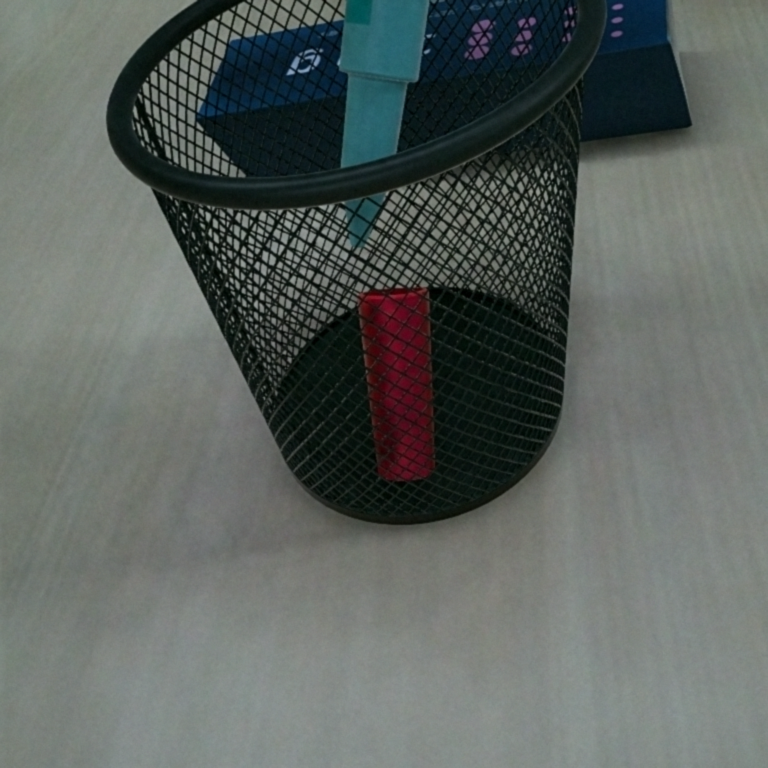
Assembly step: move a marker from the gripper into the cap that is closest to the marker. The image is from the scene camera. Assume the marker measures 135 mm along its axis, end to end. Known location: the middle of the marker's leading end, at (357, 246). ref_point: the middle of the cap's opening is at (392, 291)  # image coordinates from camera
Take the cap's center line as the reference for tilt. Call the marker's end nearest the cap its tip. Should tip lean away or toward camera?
toward
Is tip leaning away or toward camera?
away
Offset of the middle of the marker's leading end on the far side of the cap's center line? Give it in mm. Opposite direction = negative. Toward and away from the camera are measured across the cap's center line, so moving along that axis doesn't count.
-5.6
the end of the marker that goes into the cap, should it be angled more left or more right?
right
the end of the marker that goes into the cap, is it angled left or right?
left
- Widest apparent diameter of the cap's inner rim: 60 px
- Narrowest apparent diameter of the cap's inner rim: 7 px
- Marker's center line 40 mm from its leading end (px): (381, 50)
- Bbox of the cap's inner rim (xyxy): [362, 287, 422, 295]
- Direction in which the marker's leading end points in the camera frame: [-0.13, 0.91, 0.38]
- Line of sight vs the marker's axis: 77.1 degrees
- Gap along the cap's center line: 11.1 mm
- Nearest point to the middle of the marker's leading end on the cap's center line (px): (388, 242)
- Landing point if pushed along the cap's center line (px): (361, 296)
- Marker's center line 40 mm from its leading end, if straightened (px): (340, 52)
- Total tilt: 15.6 degrees
